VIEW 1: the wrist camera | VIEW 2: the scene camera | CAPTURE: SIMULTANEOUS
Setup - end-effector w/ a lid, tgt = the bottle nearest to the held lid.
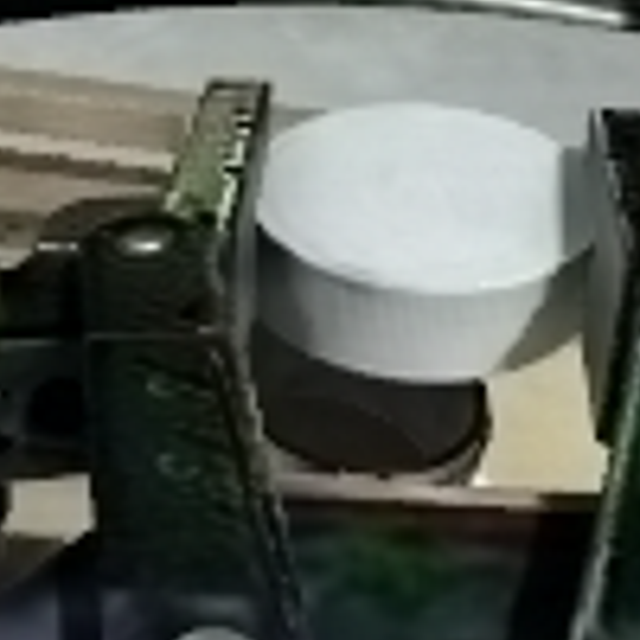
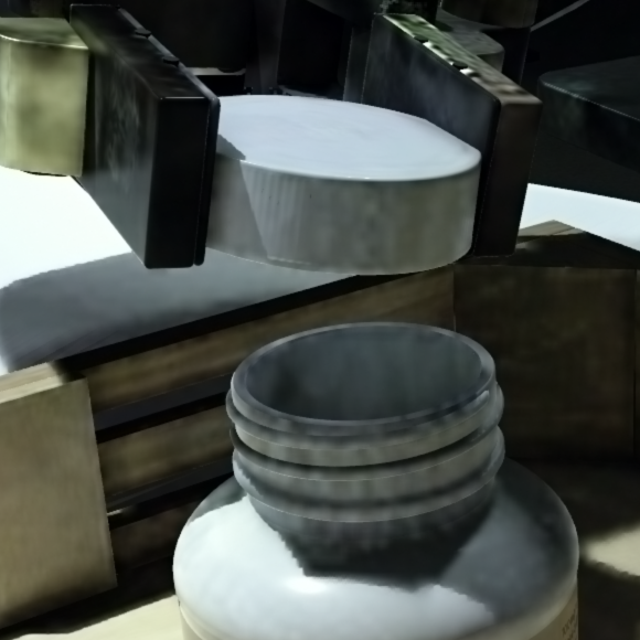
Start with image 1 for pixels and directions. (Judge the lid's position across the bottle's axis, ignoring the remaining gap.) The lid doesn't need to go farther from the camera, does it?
Yes, it does.
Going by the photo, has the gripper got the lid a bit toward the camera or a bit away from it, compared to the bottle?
A bit toward the camera, 3.8 mm.
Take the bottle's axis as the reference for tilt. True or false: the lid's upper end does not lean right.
true
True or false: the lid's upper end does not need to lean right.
false
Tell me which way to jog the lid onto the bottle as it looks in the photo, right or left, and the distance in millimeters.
Left, 3.9 millimeters
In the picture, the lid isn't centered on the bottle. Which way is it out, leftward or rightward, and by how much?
Rightward, 3.9 mm
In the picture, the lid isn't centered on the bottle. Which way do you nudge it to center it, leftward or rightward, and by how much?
Leftward, 3.9 mm
